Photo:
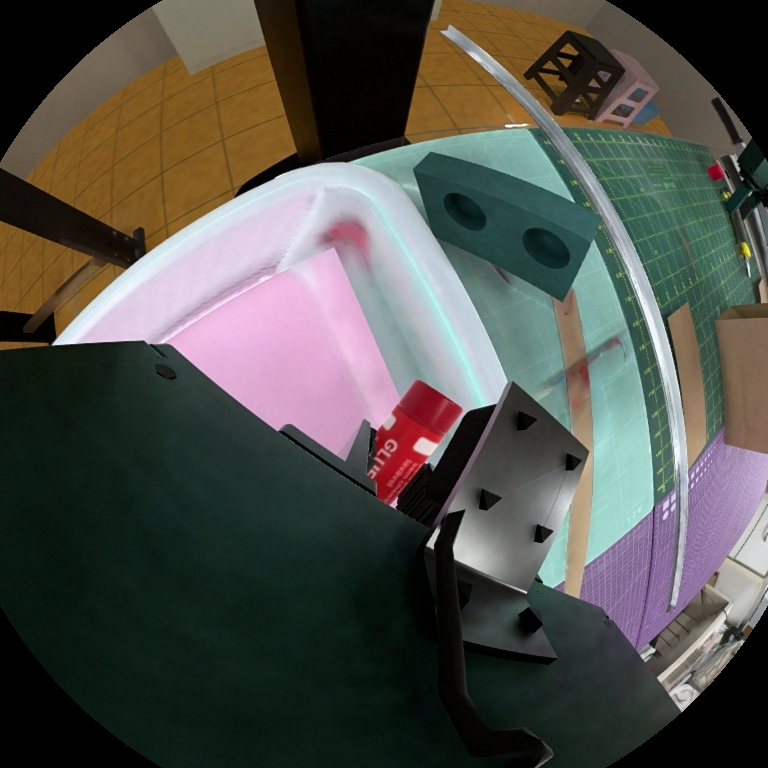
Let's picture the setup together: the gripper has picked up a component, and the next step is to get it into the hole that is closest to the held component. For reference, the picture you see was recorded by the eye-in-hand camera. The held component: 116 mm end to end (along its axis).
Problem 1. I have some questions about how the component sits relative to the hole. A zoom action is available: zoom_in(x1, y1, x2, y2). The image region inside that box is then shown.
zoom_in(260, 200, 620, 560)
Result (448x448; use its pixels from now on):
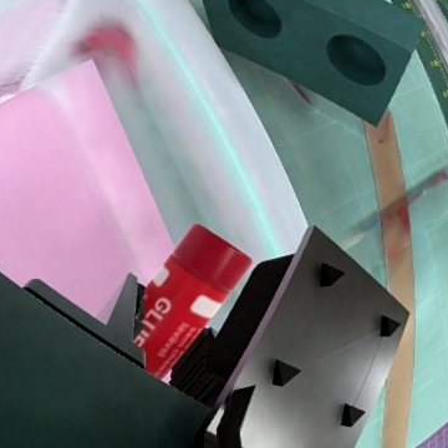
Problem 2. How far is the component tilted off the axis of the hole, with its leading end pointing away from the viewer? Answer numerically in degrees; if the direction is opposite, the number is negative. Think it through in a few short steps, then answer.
Leading end at (224, 241)
50 mm back along its center line: (152, 347)
If it were straight, that would be at (148, 346)
The difference has a component of 1.6 px away from the viewer
At about 0.69 px/mm, that's 1.6 / 0.69 = 2.3 mm
Its rear end leans asin(2.3 / 50) = 3° that way, so its leading end points toward the viewer
Answer: -3
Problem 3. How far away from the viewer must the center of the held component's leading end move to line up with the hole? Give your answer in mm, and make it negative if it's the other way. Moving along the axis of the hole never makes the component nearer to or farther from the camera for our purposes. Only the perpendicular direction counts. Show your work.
Leading end at (224, 241), hole at (355, 61)
Gap along the axis ≈ 98.4 mm
Pushed straight in, it lands at (345, 54)
Its miss has a component of 0.3 px away from the viewer
Scale that way ≈ 1.29 px/mm
Offset = 0.3 / 1.29 = 0.2 mm
Answer: -0.2
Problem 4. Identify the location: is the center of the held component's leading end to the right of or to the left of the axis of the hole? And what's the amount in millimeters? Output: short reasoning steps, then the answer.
Leading end at (224, 241), hole at (355, 61)
Gap along the axis ≈ 98.4 mm
Pushed straight in, it lands at (345, 54)
Its miss has a component of 12.0 px to the left
Scale that way ≈ 2.28 px/mm
Offset = 12.0 / 2.28 = 5.3 mm
Answer: left, 5.3 mm
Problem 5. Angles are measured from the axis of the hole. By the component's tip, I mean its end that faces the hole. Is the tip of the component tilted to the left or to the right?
The tip is tilted to the left.
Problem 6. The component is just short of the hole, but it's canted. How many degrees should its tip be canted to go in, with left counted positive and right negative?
-2°
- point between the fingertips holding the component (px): (156, 327)
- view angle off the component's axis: 89°
